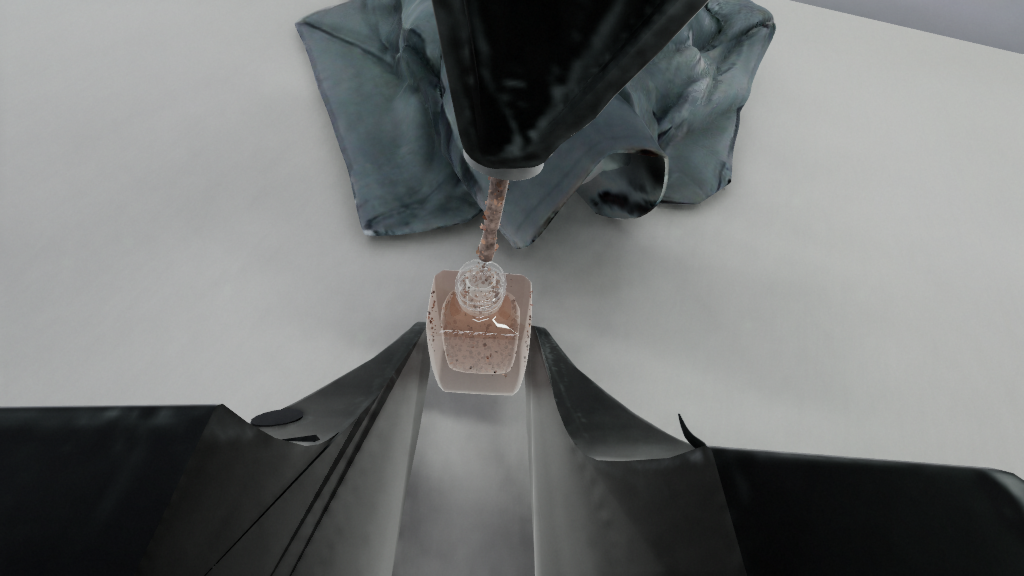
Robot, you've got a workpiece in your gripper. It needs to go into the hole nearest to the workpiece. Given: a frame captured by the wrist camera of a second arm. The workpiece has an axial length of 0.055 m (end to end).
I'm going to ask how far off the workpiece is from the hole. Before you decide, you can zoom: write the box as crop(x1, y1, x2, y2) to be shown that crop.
crop(390, 130, 570, 310)
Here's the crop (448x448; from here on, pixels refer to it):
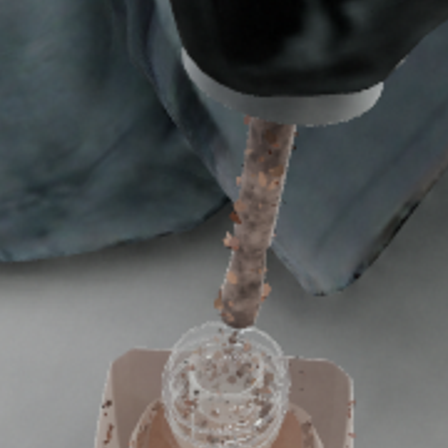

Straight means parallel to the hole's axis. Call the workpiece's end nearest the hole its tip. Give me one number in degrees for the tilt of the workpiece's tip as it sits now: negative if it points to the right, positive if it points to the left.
+6°

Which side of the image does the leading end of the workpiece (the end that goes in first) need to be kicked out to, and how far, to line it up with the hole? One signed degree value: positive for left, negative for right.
-6°

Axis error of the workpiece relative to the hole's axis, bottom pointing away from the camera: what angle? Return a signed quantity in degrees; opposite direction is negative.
-9

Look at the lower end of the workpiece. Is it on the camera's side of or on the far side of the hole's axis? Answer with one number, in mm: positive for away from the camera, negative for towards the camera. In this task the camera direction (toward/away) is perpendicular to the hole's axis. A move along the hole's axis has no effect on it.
+0.5

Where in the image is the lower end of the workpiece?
(233, 319)

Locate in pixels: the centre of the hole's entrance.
(226, 364)

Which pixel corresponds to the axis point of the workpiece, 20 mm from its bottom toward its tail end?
(267, 126)

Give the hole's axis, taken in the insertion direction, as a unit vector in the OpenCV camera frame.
[-0.07, 0.57, 0.82]

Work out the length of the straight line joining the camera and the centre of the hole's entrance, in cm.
10.8 cm

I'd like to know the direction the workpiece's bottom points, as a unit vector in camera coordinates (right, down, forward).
[-0.17, 0.69, 0.70]

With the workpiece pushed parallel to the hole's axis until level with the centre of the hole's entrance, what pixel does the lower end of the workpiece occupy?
(232, 359)
